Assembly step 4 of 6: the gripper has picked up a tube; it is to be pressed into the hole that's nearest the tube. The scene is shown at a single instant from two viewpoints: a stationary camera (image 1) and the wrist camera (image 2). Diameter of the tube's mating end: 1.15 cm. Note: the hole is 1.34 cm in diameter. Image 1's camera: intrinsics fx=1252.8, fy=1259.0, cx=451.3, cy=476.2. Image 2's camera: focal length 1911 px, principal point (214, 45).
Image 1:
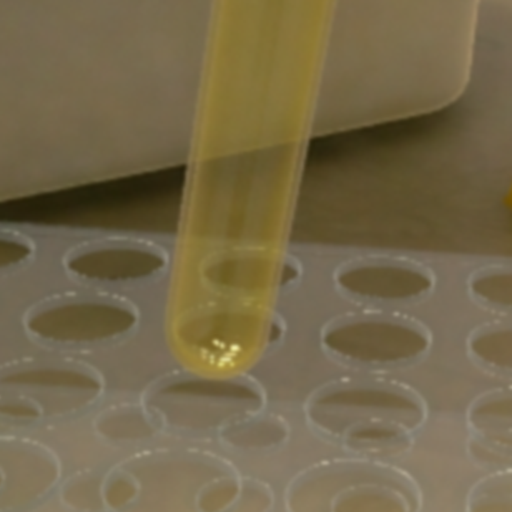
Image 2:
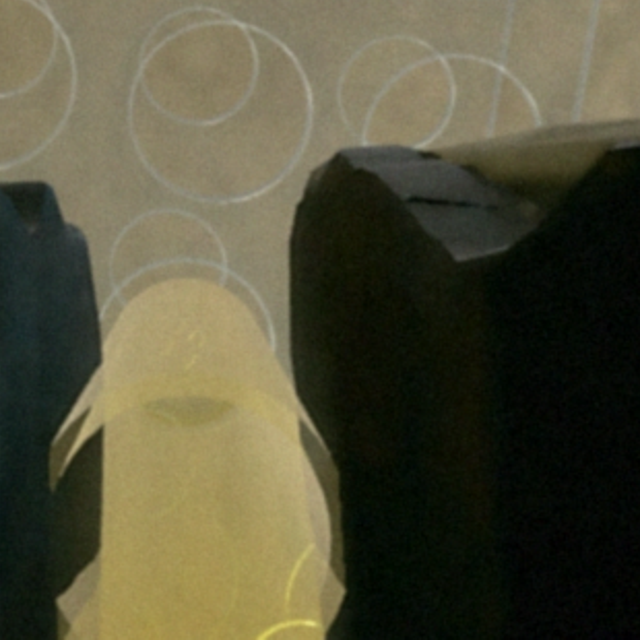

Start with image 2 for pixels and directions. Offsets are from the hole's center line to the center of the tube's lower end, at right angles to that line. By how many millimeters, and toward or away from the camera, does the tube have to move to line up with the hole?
1 mm away from the camera.

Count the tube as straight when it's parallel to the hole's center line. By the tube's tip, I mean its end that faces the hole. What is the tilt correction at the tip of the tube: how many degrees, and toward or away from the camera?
11° toward the camera

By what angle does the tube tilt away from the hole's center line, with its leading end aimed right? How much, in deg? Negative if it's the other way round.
1

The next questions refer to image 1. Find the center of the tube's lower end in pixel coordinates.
(209, 373)

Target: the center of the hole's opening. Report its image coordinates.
(203, 397)

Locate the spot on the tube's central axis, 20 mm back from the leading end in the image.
(238, 204)

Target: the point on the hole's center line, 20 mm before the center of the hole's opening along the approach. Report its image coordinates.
(196, 231)

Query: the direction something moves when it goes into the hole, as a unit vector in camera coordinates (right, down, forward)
[-0.07, 0.84, 0.54]

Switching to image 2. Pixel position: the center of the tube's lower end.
(185, 350)

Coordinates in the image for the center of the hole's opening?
(184, 348)

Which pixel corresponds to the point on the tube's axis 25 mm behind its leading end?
(186, 387)

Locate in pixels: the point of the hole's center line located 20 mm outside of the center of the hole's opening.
(201, 432)

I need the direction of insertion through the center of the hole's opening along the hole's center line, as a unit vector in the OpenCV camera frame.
[-0.07, -0.12, 0.99]

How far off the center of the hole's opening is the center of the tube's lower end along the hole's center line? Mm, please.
3 mm

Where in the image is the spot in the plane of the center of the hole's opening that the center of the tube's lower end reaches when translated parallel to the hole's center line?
(183, 340)

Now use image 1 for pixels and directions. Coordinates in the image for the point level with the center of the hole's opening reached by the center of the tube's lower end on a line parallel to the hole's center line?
(210, 396)

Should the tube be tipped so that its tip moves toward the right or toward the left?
Its tip should move toward the right.

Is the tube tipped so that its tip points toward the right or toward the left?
Its tip points toward the left.
